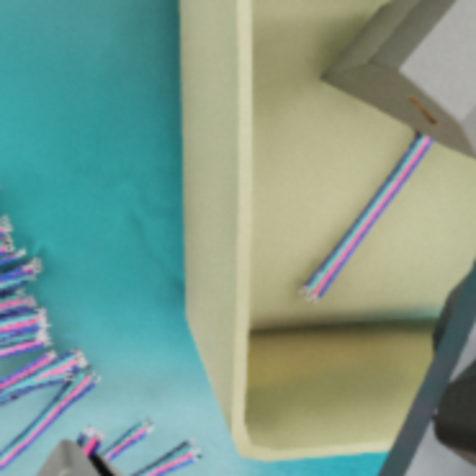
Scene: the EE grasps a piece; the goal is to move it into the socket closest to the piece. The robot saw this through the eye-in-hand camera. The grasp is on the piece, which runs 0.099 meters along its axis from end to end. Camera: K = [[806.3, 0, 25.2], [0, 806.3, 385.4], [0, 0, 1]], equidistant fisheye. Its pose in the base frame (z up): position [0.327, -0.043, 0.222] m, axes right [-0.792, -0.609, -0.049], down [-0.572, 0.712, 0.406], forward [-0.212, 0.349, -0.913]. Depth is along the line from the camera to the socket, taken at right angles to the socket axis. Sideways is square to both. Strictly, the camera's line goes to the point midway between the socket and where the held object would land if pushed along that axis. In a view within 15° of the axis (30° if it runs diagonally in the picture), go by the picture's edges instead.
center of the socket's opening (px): (423, 111)
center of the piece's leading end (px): (96, 429)
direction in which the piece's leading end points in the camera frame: [0.50, -0.84, -0.21]
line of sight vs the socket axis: 77 degrees
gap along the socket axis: 96 mm
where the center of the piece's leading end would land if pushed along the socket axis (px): (402, 82)
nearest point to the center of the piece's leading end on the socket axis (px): (126, 442)

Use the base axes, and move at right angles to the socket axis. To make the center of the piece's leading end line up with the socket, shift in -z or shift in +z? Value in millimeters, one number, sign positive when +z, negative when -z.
-4

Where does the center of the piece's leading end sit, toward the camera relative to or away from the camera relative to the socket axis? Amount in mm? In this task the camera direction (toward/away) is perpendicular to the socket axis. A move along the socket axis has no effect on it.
Can't tell exactly from this view: somewhere between 13 mm toward and 2 mm toward. I'd look again from closer, or from another side.

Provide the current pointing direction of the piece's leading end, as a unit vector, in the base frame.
[0.13, -0.98, -0.18]

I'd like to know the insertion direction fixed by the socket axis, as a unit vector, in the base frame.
[0.00, -1.00, 0.00]

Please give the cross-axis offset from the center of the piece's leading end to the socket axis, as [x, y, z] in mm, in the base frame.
[-8.8, 0.0, -4.3]
